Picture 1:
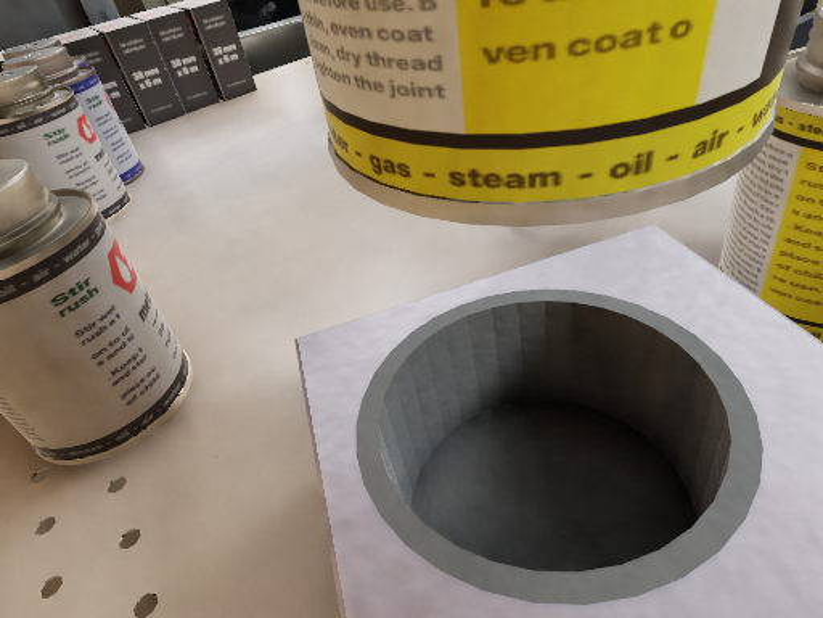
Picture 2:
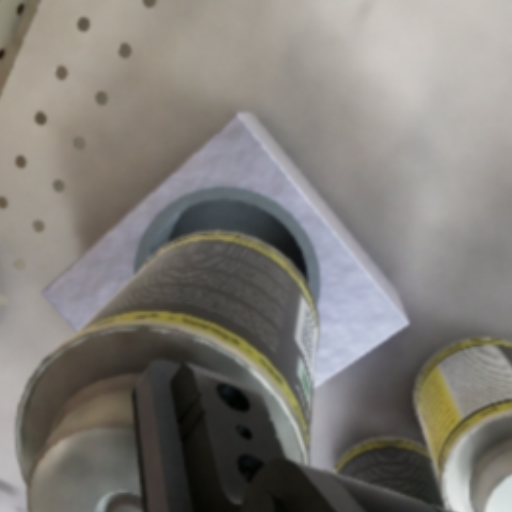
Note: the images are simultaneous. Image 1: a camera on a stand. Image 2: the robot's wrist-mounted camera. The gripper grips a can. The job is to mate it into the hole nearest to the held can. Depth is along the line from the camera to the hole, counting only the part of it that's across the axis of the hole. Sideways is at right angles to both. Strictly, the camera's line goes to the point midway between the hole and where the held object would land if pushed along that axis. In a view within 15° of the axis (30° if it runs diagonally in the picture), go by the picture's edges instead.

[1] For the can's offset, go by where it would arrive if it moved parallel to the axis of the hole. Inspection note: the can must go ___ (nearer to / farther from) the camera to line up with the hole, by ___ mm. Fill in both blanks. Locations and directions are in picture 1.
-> Nearer to, 8.4 mm
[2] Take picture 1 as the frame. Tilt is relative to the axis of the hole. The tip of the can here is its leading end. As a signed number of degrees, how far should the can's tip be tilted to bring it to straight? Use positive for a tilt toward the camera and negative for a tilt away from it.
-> +2°
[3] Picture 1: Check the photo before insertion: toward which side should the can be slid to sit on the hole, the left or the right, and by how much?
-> The left, 0.7 mm
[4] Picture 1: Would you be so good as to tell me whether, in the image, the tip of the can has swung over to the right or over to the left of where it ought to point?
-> It has swung 3° over to the left.
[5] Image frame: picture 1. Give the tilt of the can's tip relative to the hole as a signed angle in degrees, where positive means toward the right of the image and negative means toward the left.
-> -3°
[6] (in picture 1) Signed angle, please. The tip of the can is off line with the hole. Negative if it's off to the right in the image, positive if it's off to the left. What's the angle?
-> 3°
